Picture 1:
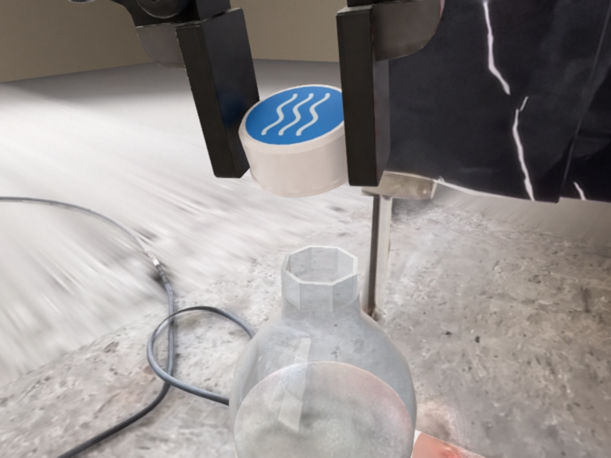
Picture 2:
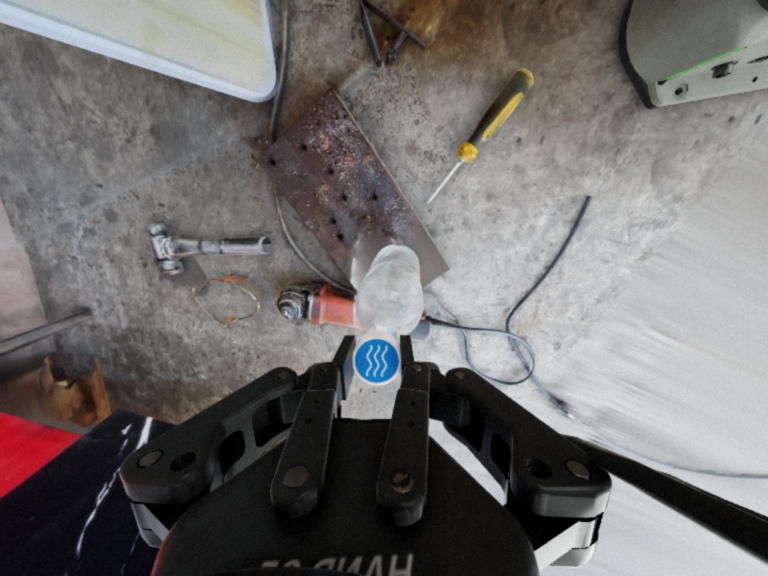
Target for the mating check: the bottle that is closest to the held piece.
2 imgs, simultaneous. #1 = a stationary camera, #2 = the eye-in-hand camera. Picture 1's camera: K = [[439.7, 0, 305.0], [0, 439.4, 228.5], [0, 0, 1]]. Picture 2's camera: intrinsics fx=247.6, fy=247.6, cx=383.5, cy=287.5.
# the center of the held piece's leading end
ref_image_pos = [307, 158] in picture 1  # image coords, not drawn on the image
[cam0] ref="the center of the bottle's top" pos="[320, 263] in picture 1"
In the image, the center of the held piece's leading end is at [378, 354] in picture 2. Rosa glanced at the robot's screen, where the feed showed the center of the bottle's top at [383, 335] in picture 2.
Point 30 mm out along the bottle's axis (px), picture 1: [319, 176]
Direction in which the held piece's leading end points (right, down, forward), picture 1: [0.19, 0.69, 0.69]
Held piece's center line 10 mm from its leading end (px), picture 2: [377, 358]
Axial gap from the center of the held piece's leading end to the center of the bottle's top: 38.3 mm
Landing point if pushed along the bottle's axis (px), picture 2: [384, 325]
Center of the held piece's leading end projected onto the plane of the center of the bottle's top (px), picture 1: [309, 277]
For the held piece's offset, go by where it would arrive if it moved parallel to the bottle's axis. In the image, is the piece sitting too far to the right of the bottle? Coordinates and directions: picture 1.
No
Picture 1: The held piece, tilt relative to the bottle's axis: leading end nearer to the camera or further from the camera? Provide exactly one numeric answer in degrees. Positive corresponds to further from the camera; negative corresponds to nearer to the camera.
18
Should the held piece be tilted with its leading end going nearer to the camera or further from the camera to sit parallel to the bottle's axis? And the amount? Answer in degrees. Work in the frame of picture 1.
Nearer, 18°
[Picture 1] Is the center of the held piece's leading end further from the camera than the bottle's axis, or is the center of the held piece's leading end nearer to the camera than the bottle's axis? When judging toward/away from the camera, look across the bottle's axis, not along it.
Nearer
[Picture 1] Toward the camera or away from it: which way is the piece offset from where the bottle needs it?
Toward
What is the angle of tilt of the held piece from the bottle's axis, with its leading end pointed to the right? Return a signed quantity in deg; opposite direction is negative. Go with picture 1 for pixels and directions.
10
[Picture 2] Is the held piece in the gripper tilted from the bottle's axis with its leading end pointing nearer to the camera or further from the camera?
Further
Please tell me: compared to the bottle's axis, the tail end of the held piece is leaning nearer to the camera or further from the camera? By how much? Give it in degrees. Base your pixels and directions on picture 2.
Nearer, 21°
